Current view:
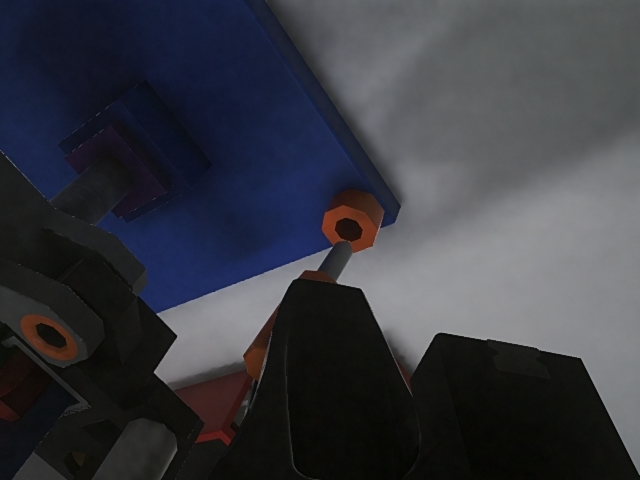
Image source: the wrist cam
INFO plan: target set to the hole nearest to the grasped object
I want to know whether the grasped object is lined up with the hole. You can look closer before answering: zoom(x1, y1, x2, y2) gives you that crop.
zoom(280, 170, 430, 320)
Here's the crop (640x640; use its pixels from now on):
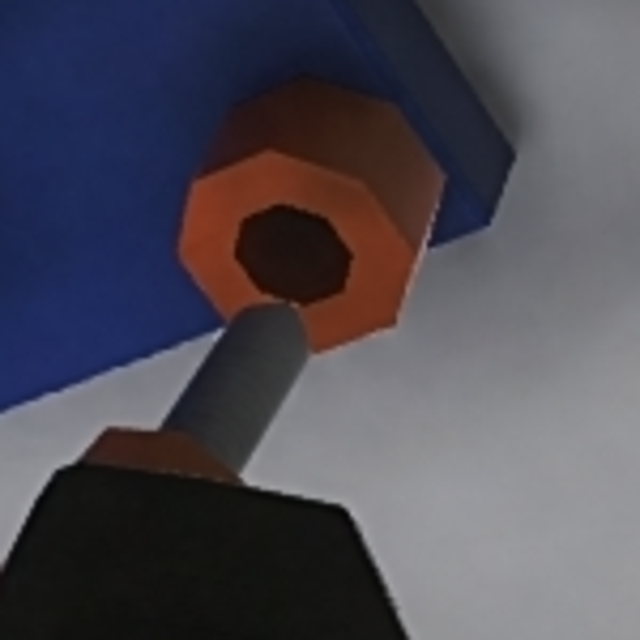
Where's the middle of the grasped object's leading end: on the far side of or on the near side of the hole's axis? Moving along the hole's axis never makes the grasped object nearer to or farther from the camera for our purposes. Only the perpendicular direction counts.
Near side
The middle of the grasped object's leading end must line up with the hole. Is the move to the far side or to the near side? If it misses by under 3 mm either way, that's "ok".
Far side
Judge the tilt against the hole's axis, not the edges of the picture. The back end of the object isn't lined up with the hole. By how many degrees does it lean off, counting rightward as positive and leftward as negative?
-5°
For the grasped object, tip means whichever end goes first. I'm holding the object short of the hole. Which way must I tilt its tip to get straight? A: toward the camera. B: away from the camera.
A
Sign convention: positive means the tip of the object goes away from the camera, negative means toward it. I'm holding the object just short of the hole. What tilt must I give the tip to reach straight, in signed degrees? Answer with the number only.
-6
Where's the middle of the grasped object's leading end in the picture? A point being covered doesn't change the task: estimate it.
x=283, y=318
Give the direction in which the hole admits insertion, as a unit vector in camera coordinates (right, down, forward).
[0.30, -0.59, 0.75]
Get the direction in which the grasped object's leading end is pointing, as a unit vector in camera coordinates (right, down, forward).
[0.34, -0.48, 0.81]
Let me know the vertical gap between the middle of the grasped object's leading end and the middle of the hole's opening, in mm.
12.9 mm
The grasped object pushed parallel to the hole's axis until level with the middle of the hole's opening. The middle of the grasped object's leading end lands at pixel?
x=325, y=226
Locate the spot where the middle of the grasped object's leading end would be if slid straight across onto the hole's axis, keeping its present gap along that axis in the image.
x=250, y=347
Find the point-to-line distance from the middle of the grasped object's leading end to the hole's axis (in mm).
4.6 mm
